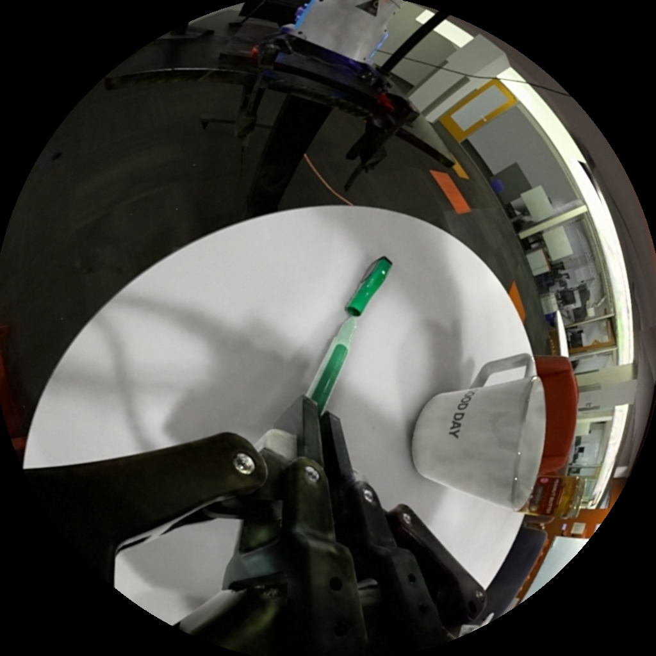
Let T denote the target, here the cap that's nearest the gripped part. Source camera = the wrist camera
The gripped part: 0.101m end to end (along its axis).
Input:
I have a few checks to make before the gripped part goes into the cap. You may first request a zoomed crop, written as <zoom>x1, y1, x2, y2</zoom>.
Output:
<zoom>300, 270, 400, 370</zoom>
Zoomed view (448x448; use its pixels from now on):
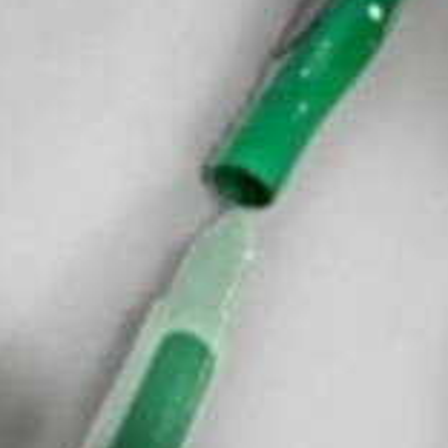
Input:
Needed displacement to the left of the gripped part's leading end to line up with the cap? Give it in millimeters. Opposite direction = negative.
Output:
+1.4
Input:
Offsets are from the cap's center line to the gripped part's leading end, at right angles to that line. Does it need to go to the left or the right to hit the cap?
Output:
left
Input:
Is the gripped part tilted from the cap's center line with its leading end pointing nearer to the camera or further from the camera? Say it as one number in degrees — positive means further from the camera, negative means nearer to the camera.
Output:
+14
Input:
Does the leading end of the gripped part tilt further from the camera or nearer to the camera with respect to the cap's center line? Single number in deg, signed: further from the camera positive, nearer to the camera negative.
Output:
+14
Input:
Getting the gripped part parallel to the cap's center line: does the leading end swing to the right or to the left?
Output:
right
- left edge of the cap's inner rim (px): (213, 170)
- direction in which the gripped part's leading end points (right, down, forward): [0.37, -0.70, 0.61]
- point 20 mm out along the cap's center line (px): (174, 299)
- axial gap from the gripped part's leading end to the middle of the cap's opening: 0.9 mm
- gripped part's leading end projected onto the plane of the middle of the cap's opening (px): (254, 185)
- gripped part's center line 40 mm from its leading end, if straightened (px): (107, 433)
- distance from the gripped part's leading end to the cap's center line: 2.5 mm
